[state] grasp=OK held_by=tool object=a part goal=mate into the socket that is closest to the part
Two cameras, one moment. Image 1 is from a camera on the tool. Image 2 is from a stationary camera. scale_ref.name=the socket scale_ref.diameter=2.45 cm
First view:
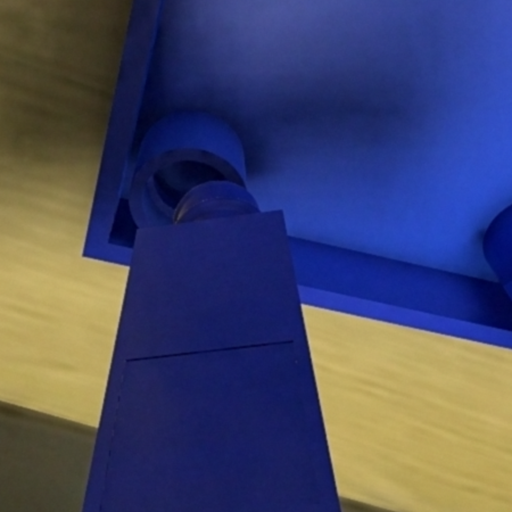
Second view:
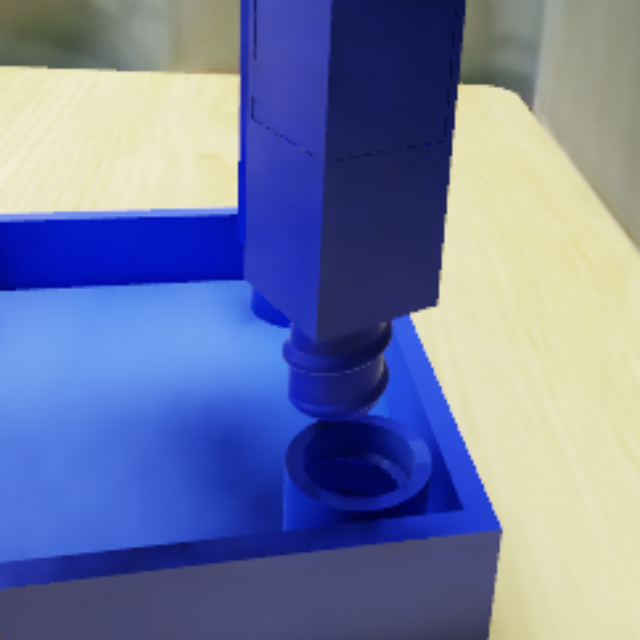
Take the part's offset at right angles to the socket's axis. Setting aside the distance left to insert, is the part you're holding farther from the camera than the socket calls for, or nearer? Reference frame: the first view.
Nearer

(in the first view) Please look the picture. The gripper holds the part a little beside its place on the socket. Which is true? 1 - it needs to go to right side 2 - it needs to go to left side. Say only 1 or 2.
2
